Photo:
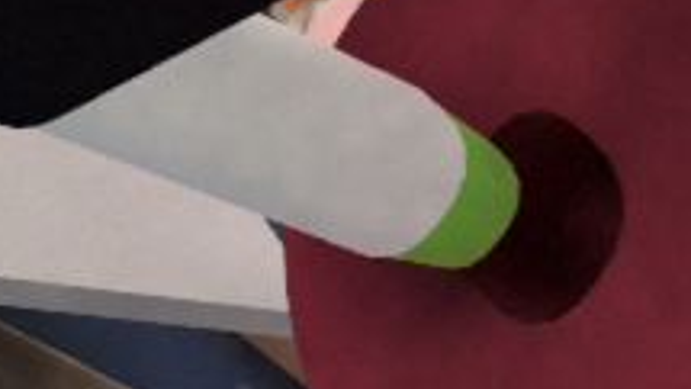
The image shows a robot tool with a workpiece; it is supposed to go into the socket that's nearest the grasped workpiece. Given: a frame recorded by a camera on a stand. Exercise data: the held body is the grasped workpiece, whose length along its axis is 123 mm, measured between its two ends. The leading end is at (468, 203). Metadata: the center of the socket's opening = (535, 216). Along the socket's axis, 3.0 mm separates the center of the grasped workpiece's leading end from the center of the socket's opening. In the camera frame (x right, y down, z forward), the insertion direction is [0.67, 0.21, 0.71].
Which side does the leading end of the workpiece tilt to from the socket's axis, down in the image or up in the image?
Down
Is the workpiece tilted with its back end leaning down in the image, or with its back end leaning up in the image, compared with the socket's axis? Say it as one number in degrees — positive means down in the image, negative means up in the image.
-8
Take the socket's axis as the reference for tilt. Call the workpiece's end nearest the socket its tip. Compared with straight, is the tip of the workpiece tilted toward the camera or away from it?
The tip is tilted 4° away from the camera.
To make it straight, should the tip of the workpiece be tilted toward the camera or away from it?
The tip should be tilted 4° toward the camera.
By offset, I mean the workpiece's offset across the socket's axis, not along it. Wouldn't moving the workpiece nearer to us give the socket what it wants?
Yes
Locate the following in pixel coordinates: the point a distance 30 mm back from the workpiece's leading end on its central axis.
(217, 96)
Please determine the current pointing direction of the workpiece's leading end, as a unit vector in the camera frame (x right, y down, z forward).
[0.59, 0.34, 0.74]
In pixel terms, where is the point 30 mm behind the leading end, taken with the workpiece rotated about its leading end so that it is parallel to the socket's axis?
(178, 153)
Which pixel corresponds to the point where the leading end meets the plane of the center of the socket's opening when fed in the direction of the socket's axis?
(493, 207)
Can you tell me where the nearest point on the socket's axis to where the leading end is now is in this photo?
(510, 212)
